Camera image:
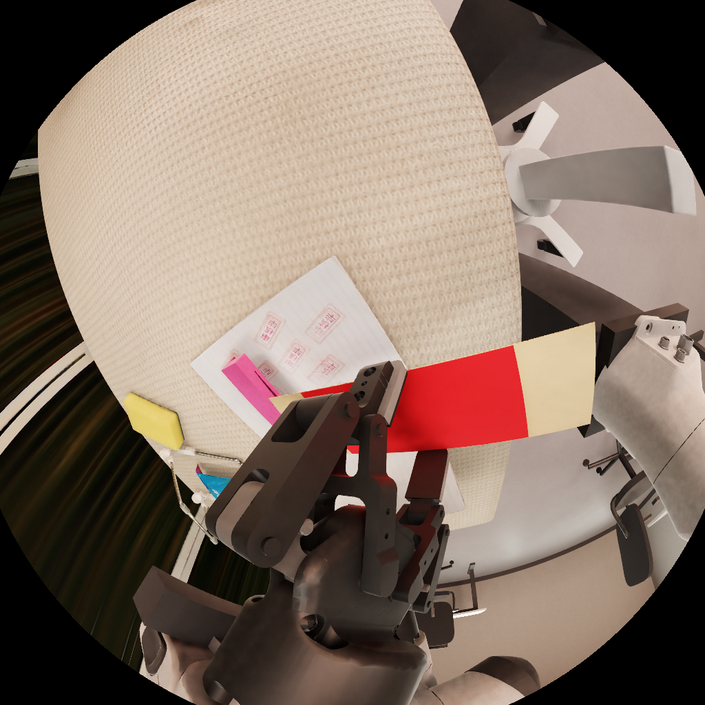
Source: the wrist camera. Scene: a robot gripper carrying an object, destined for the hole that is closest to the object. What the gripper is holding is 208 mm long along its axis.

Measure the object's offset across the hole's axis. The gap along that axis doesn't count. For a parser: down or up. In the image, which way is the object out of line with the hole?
down
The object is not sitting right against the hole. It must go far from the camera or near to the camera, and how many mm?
Far from the camera, by 13 mm.
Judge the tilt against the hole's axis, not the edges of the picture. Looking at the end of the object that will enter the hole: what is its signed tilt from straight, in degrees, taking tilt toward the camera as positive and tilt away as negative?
6°
